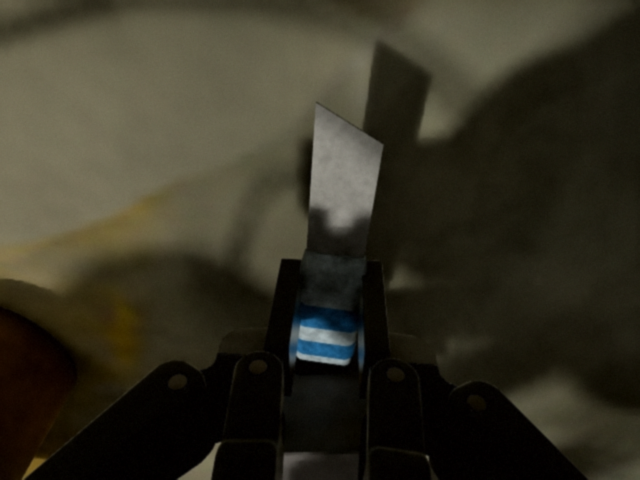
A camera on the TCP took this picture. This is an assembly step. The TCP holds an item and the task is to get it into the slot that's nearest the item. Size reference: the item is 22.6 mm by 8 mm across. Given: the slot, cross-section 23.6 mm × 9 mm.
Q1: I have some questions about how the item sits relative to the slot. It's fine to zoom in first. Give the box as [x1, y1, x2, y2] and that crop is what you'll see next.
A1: [190, 140, 440, 390]
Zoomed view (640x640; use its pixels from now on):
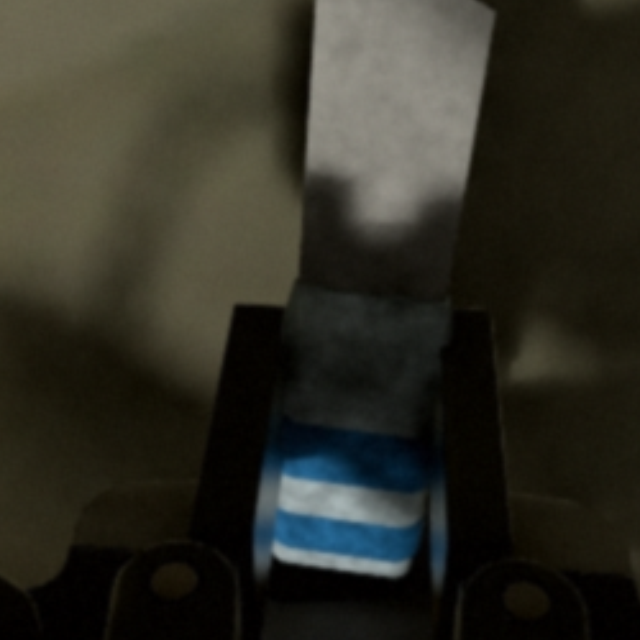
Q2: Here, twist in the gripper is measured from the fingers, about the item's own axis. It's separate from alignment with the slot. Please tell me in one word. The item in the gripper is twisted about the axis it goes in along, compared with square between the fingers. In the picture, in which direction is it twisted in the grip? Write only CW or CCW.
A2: CW
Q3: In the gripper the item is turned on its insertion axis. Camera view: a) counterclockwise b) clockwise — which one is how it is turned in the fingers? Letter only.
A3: b
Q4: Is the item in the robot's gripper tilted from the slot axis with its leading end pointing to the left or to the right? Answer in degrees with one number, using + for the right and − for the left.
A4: -9.6
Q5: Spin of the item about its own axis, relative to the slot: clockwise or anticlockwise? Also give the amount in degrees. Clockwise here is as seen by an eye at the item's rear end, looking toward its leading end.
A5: 5.3° clockwise
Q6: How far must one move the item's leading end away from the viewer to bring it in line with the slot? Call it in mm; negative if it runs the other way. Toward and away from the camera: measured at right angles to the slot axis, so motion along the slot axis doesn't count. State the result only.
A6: 0.5
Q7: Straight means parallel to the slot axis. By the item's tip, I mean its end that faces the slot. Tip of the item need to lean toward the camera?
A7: Yes
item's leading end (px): (340, 559)
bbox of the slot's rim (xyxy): [263, 549, 417, 602]
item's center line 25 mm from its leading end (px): (353, 447)
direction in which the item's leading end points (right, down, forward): [-0.07, 0.78, 0.62]
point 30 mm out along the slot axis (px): (318, 440)
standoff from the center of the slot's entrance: 4.4 mm
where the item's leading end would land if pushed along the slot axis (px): (343, 578)
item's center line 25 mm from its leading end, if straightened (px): (322, 444)
